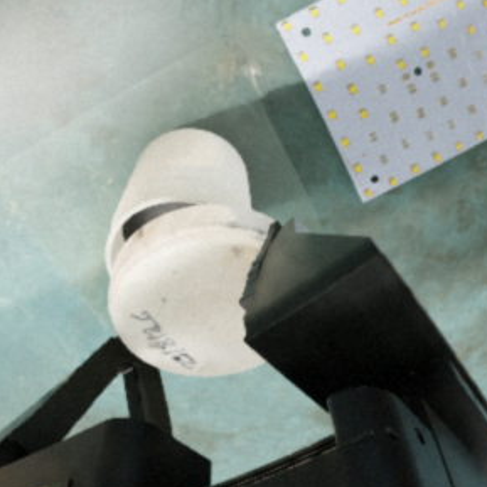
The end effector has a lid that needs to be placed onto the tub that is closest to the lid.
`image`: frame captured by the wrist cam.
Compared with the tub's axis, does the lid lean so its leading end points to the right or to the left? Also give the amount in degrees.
left, 6°
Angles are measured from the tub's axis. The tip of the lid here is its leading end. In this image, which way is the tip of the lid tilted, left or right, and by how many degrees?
Left, 6 degrees
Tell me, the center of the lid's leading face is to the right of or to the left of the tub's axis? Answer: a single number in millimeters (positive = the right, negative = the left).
11
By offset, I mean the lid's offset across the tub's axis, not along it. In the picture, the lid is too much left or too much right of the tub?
Too much right
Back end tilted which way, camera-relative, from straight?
Away from the camera.
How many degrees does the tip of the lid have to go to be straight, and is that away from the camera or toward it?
5°, away from the camera
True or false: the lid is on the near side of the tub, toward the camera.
True
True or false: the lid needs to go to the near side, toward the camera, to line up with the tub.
False
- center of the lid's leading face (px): (209, 283)
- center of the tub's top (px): (179, 263)
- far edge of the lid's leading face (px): (201, 345)
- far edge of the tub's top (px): (175, 319)
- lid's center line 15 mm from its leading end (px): (213, 317)
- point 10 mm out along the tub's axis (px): (176, 280)
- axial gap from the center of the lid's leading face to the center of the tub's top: 15 mm
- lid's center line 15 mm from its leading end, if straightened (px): (208, 314)
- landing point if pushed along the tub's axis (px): (210, 257)
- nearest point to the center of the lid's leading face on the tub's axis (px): (175, 290)
